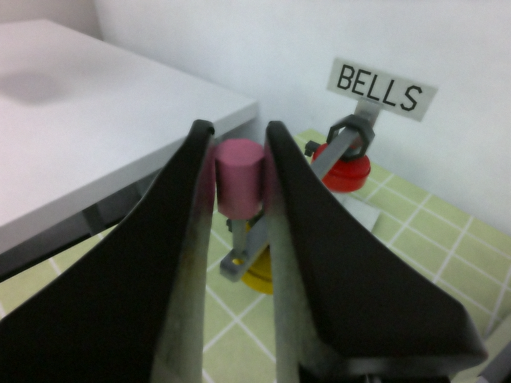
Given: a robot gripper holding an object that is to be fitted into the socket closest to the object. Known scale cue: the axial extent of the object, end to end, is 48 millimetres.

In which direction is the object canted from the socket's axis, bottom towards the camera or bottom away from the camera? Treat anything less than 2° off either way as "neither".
towards
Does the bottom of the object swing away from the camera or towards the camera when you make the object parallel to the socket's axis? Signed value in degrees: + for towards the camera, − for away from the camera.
-3
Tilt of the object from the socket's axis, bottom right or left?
right
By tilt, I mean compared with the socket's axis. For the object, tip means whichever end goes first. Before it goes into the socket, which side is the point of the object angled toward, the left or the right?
It's angled toward the right.
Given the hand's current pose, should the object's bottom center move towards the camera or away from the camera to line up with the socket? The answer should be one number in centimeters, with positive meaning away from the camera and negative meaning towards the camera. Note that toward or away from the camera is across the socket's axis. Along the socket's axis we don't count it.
-0.1
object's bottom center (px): (239, 252)
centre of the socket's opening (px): (238, 256)
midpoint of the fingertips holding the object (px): (239, 142)
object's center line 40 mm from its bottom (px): (239, 172)
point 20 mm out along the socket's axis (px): (241, 224)
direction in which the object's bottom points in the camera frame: [-0.04, 0.77, 0.64]
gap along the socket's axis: 0.2 cm
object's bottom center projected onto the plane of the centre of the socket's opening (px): (238, 255)
